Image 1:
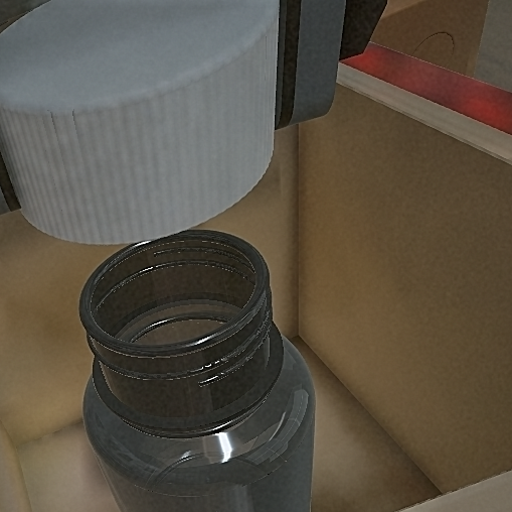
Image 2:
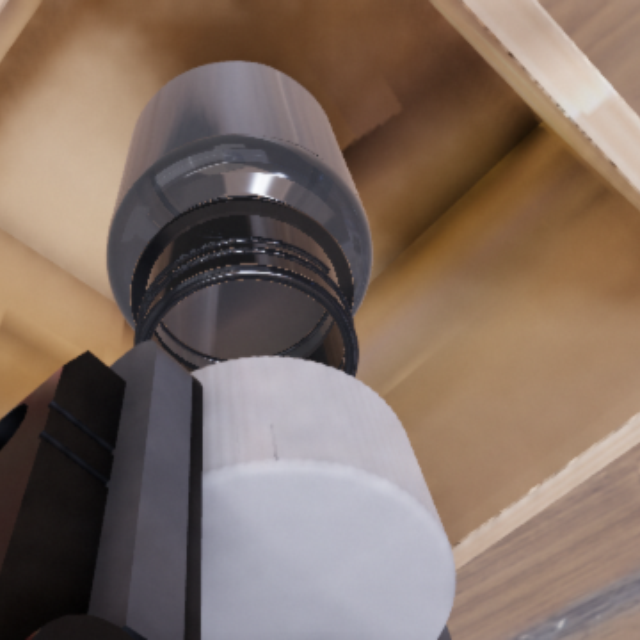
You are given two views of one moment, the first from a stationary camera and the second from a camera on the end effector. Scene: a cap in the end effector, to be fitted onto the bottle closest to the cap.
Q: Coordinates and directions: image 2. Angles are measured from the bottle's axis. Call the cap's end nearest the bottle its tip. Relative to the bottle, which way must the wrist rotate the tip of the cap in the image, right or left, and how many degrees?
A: Right, 2 degrees

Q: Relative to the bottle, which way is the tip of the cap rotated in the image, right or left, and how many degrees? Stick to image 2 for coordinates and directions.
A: Left, 2 degrees

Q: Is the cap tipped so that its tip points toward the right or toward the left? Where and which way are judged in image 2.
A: Its tip points toward the left.

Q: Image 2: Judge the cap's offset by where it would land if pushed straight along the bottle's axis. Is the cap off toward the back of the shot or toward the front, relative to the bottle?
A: Toward the back

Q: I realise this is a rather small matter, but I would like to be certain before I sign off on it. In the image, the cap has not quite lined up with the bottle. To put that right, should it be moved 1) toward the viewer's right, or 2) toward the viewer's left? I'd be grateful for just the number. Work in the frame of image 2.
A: 2

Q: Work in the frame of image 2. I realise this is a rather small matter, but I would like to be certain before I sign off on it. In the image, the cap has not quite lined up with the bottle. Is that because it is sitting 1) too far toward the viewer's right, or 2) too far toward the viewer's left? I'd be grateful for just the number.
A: 1

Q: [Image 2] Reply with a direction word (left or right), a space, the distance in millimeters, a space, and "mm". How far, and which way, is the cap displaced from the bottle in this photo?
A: right 1 mm

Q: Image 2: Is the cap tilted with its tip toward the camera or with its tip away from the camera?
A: It's tilted 5° with its tip away from the camera.
